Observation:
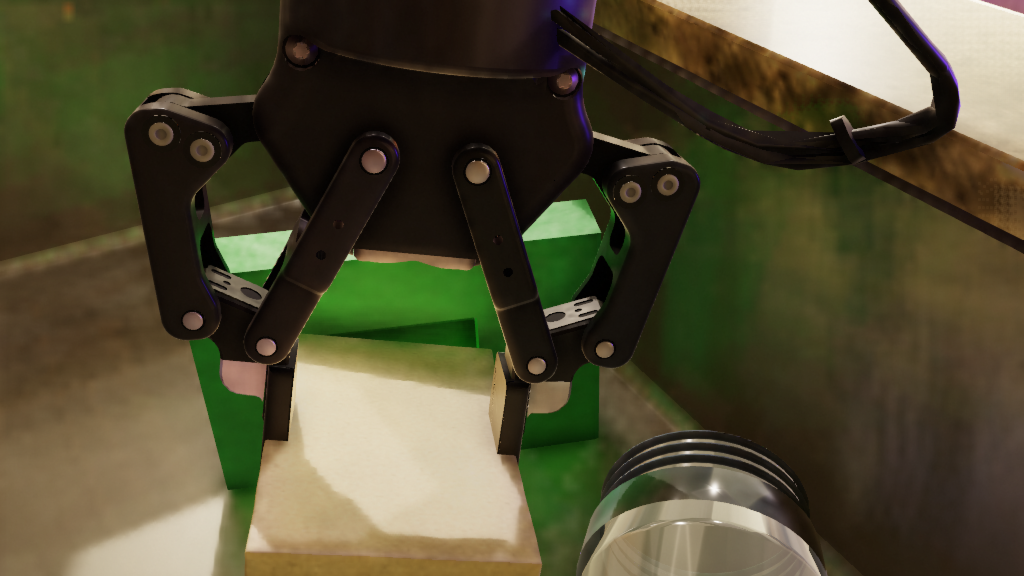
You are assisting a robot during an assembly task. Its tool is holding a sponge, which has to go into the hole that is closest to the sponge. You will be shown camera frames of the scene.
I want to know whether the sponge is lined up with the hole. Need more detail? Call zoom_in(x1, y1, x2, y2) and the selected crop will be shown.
zoom_in(100, 196, 480, 576)
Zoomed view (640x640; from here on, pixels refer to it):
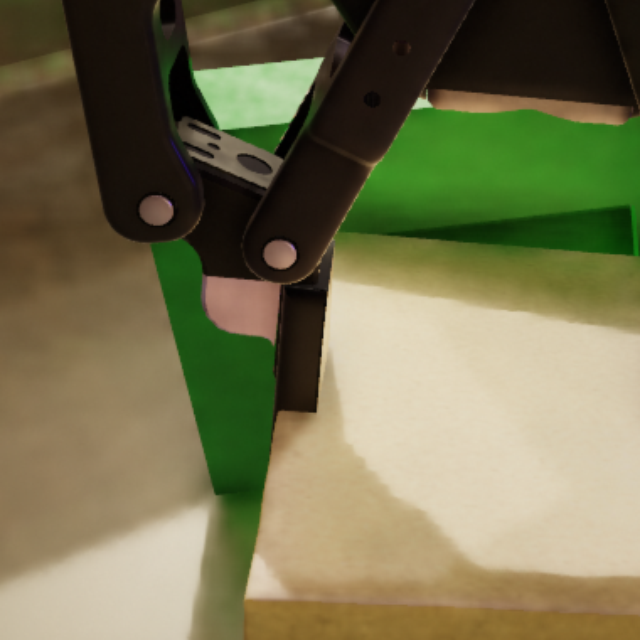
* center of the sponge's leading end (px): (484, 295)
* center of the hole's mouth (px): (467, 278)
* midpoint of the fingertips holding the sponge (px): (483, 491)
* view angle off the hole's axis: 37 degrees
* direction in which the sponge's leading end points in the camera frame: [-0.12, -0.41, 0.91]
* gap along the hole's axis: 10.3 mm
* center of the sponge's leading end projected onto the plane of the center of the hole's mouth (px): (482, 264)
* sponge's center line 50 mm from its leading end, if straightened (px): (499, 467)

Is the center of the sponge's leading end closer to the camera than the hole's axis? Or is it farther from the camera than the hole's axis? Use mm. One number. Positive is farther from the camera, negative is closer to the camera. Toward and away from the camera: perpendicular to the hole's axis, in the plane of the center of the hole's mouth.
-3.2

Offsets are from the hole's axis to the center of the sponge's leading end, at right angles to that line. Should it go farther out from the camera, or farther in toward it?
Farther out from the camera, 3.2 mm.

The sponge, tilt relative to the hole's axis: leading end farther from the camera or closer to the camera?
farther

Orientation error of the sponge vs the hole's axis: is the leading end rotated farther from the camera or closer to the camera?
farther

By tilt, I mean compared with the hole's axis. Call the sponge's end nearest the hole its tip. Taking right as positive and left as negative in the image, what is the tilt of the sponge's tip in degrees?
2°

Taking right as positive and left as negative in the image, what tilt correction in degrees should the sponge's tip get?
-2°

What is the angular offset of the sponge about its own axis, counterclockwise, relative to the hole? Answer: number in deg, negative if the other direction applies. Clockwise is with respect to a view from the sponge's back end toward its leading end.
-12

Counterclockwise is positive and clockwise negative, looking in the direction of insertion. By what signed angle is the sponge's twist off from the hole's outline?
-12°

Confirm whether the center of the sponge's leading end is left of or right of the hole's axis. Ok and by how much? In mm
right, 3.2 mm
